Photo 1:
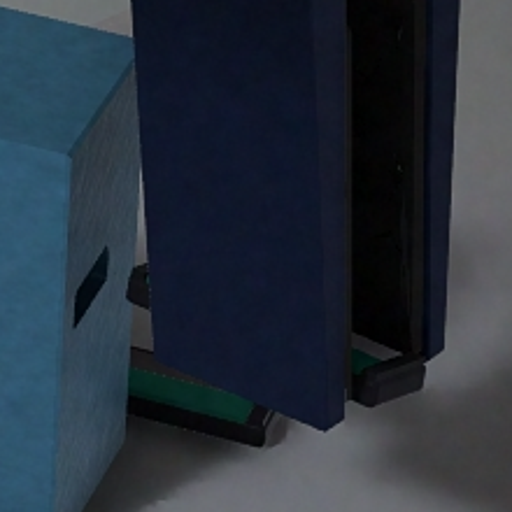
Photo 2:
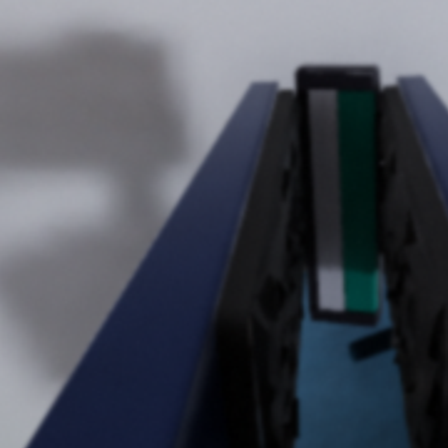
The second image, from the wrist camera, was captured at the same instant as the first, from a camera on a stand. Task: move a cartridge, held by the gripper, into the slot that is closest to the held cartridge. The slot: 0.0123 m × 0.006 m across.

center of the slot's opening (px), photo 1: (91, 286)
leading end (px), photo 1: (152, 275)
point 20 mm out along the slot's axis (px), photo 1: (244, 325)
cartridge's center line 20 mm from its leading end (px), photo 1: (279, 331)
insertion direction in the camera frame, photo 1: [-0.92, -0.24, 0.32]
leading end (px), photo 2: (345, 317)
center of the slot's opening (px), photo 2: (386, 339)
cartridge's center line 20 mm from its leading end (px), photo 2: (341, 196)
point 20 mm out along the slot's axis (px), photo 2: (337, 229)
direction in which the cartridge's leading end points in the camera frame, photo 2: [0.04, 0.93, 0.37]
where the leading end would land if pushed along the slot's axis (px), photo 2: (361, 351)
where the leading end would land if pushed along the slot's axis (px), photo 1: (103, 263)
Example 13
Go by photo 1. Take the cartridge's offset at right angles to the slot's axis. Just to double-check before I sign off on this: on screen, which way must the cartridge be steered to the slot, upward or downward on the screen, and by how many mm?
Downward, 3.1 mm
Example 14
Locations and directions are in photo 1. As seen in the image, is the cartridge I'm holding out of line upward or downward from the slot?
upward
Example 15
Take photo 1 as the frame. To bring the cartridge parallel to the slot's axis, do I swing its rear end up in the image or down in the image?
up
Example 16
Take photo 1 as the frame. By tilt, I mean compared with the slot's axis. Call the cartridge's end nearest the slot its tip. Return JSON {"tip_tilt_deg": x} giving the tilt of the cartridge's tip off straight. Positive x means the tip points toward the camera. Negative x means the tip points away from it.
{"tip_tilt_deg": -19}
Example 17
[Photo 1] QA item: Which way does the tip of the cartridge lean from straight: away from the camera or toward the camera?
The tip leans 19° away from the camera.
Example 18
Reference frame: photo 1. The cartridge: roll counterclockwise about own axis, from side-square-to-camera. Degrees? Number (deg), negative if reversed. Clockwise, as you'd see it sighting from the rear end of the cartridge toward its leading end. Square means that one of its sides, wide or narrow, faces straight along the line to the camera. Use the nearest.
25
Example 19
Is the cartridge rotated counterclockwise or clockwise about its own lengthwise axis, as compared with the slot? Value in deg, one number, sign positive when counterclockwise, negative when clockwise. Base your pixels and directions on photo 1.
-16
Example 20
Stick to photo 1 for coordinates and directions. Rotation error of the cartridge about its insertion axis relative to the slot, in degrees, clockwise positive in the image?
+16
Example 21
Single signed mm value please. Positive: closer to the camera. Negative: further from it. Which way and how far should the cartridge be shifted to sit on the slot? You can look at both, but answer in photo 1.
2.9
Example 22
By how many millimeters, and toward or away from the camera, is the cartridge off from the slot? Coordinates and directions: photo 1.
2.9 mm away from the camera.
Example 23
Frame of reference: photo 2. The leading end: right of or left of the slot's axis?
left
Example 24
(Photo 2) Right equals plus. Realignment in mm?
4.3 mm
